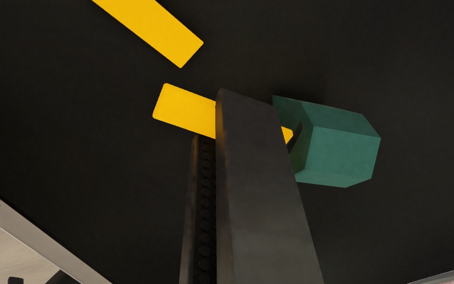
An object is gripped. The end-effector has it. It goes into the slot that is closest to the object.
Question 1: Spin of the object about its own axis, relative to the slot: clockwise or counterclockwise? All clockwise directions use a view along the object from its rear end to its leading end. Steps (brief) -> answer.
Across its leading end, its midline runs from (273, 158) to (294, 133)
Matched to the slot, that would run from (274, 159) to (293, 131)
So it's rolled about 7° clockwise
Final answer: clockwise
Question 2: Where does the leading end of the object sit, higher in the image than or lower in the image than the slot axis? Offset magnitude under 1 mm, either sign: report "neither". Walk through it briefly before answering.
Leading end at (283, 146), slot at (292, 141)
Gap along the axis ≈ 3.5 mm
Pushed straight in, it lands at (291, 147)
Its miss has a component of 5.7 px toward the bottom of the picture
Scale that way ≈ 2.53 px/mm
Offset = 5.7 / 2.53 = 2.3 mm
Final answer: lower
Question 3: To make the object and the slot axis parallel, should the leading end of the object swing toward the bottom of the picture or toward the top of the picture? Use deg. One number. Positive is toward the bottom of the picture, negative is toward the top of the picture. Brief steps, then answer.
Leading end at (283, 146)
50 mm back along its center line: (160, 102)
If it were straight, that would be at (154, 126)
The difference has a component of 24.7 px toward the top of the picture
At about 2.86 px/mm, that's 24.7 / 2.86 = 8.6 mm
Its rear end leans asin(8.6 / 50) = 10° that way, so its leading end points toward the bottom of the picture
Final answer: -10
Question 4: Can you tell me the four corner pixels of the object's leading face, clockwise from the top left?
(293, 130), (294, 135), (274, 160), (273, 155)
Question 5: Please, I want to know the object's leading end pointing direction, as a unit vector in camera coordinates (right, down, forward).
[0.91, 0.31, 0.28]
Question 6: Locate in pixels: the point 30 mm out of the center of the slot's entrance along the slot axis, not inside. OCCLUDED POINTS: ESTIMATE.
(219, 130)
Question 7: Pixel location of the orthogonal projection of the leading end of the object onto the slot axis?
(284, 140)
